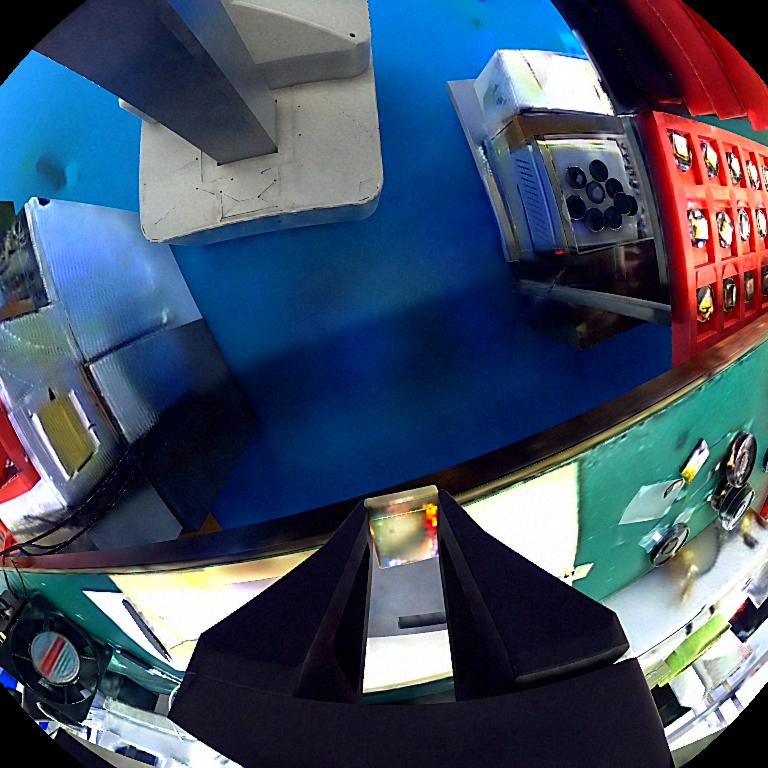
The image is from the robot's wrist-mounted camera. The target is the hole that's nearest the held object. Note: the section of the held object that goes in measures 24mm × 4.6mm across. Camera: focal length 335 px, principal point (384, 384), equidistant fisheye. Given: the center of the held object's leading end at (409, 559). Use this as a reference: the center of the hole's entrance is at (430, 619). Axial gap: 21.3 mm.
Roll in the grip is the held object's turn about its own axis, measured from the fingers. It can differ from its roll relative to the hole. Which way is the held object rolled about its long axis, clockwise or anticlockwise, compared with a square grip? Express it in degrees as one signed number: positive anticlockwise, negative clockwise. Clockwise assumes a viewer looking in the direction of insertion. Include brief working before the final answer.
Across its leading end, its midline runs from (378, 565) to (440, 552)
Square in the fingers, that would run from (378, 561) to (441, 556)
So it's rolled about 11° anticlockwise
Final answer: 11

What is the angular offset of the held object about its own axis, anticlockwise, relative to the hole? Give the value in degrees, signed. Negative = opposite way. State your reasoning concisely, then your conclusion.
Across its leading end, its midline runs from (378, 565) to (440, 552)
Matched to the hole, that would run from (378, 562) to (441, 555)
So it's rolled about 8° anticlockwise
Final answer: 8

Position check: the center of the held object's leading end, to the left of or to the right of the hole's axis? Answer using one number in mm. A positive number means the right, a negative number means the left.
-5.0

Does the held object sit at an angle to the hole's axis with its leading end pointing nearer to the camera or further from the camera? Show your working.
Leading end at (409, 559)
30 mm back along its center line: (402, 503)
If it were straight, that would be at (401, 501)
The difference has a component of 1.7 px nearer to the camera
At about 1.92 px/mm, that's 1.7 / 1.92 = 0.9 mm
Its tail end leans asin(0.9 / 30) = 2° that way, so its leading end points further from the camera
Final answer: Further

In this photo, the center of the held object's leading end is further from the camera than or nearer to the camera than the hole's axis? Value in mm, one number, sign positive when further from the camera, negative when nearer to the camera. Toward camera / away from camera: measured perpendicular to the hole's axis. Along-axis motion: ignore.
16.0

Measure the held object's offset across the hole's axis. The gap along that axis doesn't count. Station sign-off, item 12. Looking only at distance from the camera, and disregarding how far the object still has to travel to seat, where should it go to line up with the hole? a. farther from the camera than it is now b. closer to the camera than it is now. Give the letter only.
b

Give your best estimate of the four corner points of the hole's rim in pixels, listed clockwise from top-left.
(397, 617), (461, 608), (463, 620), (398, 629)

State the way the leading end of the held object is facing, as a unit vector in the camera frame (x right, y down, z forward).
[0.13, 0.92, 0.36]

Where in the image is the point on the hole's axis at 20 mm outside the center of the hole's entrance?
(427, 592)

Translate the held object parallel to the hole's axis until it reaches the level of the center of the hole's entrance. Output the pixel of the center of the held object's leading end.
(414, 589)

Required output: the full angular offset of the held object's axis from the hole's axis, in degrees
2°
